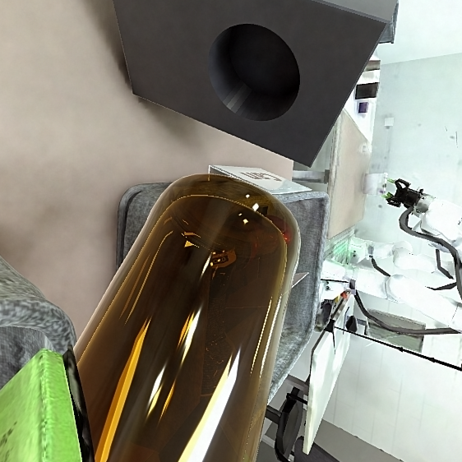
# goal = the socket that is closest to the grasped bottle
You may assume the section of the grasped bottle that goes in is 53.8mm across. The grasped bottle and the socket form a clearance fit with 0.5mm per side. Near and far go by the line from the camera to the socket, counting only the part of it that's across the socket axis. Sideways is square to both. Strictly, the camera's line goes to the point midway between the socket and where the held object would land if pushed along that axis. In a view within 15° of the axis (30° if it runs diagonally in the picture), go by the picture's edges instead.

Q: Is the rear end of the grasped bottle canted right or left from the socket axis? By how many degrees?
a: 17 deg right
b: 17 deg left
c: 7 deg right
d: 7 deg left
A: c
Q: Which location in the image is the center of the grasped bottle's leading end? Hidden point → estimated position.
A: x=233, y=214
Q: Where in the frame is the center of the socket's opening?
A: x=251, y=78
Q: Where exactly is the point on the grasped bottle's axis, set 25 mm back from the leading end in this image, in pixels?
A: x=209, y=275
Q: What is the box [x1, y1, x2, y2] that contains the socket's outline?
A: [207, 23, 299, 120]
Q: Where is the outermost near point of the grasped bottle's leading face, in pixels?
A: x=263, y=184
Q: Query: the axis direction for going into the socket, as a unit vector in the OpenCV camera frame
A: [0.44, -0.74, 0.51]
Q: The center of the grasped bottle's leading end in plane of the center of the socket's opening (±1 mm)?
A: No
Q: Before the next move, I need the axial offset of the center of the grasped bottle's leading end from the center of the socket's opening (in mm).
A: 84.5
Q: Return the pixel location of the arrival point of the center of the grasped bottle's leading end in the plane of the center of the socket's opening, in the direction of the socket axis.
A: x=299, y=95
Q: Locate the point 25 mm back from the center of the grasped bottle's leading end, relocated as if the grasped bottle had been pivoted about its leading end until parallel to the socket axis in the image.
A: x=201, y=271
